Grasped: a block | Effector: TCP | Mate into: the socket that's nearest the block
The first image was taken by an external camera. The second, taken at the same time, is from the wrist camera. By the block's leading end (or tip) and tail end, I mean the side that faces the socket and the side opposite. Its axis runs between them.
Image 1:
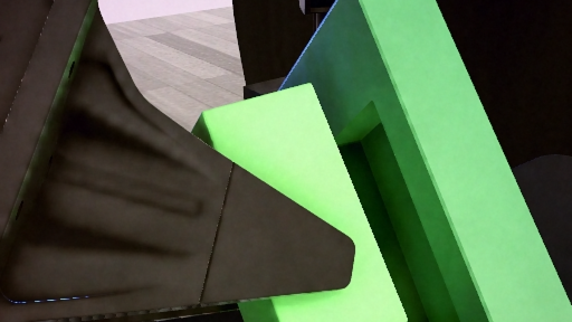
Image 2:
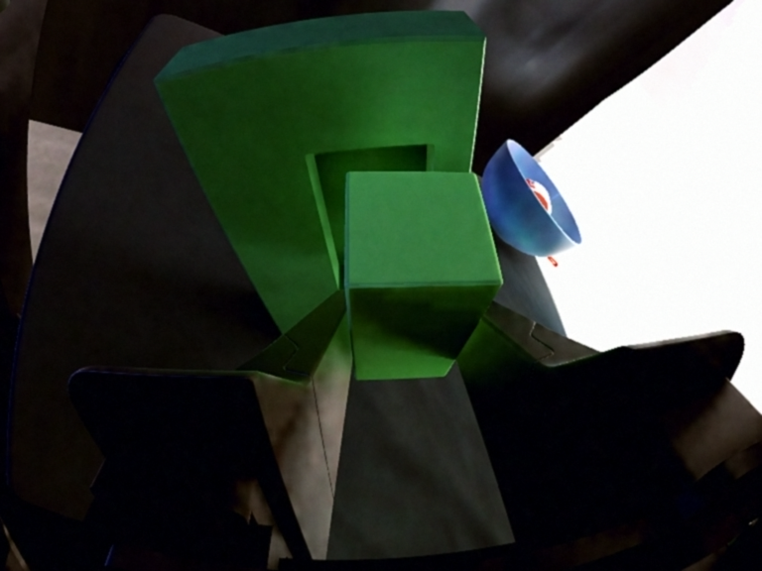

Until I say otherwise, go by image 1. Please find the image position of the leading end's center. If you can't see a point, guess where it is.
(335, 209)
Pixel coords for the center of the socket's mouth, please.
(387, 235)
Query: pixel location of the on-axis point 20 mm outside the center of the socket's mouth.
(322, 254)
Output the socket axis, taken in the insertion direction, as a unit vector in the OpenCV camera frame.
[0.90, -0.20, 0.39]
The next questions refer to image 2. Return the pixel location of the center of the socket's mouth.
(377, 231)
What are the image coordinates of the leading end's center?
(402, 248)
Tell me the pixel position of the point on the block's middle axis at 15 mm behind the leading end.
(406, 296)
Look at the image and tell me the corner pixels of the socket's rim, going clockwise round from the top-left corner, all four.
(304, 154), (434, 143), (426, 284), (338, 291)
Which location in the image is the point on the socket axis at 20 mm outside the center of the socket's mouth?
(380, 282)
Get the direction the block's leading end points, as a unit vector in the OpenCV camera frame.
[-0.04, -0.87, 0.49]
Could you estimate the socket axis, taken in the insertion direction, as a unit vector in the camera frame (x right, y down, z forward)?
[-0.06, -0.83, 0.56]
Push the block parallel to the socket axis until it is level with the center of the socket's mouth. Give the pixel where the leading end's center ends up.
(397, 209)
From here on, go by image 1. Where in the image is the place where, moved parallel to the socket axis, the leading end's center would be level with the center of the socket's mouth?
(386, 196)
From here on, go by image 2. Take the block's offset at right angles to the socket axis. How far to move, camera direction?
9.1 mm away from the camera.
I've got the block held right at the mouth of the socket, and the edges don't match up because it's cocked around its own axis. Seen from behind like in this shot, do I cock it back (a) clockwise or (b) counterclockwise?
b
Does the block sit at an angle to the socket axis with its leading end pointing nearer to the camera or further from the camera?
Nearer
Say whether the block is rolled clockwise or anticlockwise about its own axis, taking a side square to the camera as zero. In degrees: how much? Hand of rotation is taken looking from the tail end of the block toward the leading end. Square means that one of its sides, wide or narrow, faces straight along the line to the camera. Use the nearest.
7 deg clockwise
